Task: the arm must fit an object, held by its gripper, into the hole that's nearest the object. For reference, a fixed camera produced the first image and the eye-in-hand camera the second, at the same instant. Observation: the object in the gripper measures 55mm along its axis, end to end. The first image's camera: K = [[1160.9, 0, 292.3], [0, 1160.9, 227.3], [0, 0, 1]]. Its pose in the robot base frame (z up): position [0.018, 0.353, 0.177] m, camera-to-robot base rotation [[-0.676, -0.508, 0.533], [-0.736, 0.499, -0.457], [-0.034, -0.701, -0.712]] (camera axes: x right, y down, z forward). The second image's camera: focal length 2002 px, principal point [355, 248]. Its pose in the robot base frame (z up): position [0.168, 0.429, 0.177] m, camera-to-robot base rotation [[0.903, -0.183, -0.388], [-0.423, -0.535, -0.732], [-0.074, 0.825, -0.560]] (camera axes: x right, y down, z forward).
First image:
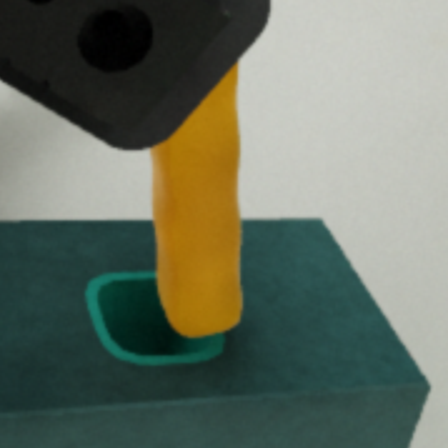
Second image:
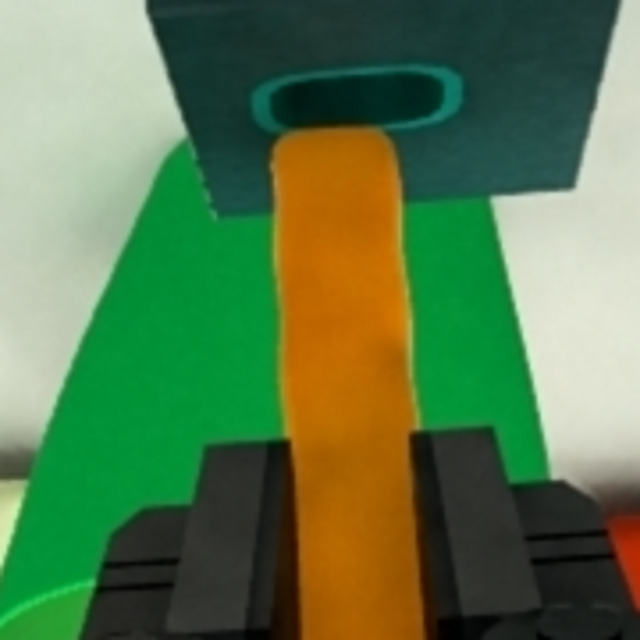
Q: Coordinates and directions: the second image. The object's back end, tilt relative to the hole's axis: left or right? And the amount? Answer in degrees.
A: Left, 1°
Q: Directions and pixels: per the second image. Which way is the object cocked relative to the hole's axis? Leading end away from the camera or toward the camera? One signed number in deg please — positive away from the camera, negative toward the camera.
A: 13
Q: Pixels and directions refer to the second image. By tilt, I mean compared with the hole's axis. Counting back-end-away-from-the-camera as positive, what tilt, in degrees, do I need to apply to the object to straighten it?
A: 13 degrees
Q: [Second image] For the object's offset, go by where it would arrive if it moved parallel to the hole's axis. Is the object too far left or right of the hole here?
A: left
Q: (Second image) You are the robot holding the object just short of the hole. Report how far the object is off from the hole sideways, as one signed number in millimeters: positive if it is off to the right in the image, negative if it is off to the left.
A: -2.5 mm
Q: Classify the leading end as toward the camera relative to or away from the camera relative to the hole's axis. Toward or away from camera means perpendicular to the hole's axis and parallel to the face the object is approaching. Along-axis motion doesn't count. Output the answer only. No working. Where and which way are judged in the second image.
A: Away
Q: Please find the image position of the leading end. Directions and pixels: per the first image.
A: [200, 310]
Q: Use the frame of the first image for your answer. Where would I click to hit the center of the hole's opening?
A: [154, 315]
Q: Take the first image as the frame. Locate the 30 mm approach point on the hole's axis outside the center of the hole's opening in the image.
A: [196, 103]
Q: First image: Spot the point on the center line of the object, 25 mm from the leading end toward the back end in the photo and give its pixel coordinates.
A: [193, 140]
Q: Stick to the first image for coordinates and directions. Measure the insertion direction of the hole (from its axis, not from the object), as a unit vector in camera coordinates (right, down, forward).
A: [-0.22, 0.83, 0.51]
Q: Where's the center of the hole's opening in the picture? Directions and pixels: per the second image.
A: [357, 101]
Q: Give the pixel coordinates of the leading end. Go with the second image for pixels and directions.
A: [332, 147]
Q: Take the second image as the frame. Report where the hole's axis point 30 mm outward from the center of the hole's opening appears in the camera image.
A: [383, 433]
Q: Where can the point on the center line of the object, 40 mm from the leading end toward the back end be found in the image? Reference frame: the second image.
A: [358, 565]
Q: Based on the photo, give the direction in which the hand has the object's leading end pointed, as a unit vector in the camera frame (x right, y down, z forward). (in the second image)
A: [-0.06, -0.88, 0.48]
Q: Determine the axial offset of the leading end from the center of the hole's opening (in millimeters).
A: 2.5 mm
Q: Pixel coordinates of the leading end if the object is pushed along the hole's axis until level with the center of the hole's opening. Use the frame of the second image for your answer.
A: [330, 122]
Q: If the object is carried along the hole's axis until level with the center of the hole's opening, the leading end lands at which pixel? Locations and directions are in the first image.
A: [196, 326]
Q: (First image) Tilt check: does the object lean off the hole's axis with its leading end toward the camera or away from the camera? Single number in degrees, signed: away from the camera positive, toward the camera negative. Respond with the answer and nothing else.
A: 5
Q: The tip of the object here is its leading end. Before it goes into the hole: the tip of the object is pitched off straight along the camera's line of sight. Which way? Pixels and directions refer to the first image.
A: Away from the lens
